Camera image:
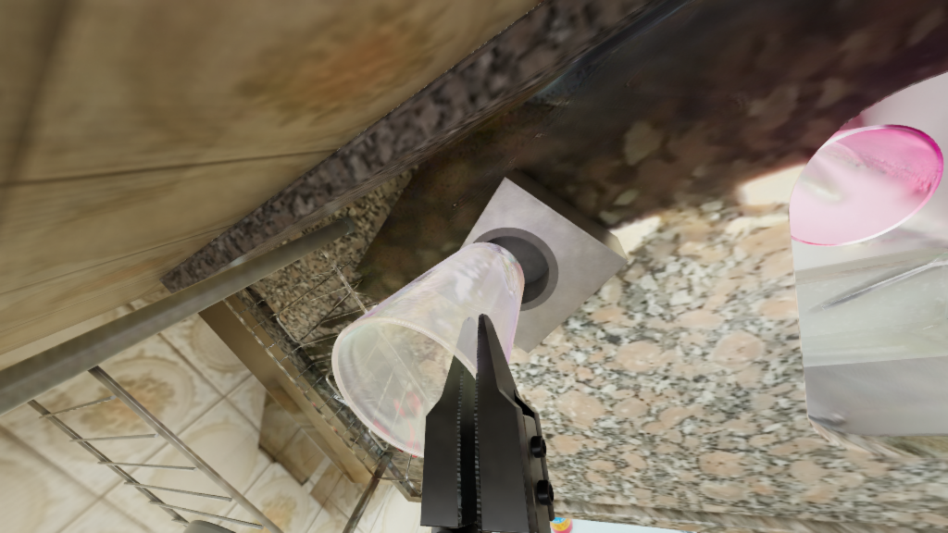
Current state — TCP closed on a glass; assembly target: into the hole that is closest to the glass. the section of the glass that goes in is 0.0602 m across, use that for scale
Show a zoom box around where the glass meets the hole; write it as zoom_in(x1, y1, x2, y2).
zoom_in(240, 110, 580, 450)
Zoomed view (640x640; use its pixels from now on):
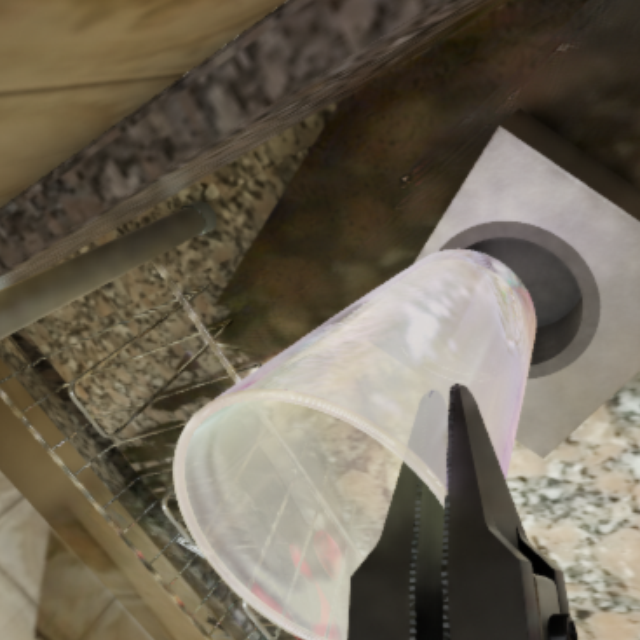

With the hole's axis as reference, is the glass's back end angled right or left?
left

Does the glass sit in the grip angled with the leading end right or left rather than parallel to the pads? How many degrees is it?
right, 3°

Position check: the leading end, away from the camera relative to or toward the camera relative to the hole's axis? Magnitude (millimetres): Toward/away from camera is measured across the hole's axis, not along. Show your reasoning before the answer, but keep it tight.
Leading end at (465, 315), hole at (508, 305)
Gap along the axis ≈ 25.1 mm
Pushed straight in, it lands at (479, 288)
Its miss has a component of 4.7 px toward the camera
Scale that way ≈ 2.05 px/mm
Offset = 4.7 / 2.05 = 2.3 mm
Answer: toward, 2.3 mm

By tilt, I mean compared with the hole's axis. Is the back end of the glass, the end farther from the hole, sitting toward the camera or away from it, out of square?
Toward the camera

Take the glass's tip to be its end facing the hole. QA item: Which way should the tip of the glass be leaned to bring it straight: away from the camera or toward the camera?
The tip should be leaned 3° toward the camera.

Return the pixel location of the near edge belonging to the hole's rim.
(536, 244)

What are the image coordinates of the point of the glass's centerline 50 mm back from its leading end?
(419, 383)

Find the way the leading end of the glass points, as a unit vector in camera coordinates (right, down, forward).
[0.32, -0.37, 0.87]

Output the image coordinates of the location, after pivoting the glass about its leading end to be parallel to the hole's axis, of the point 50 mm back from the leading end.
(425, 393)

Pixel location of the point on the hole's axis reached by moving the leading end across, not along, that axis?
(496, 335)
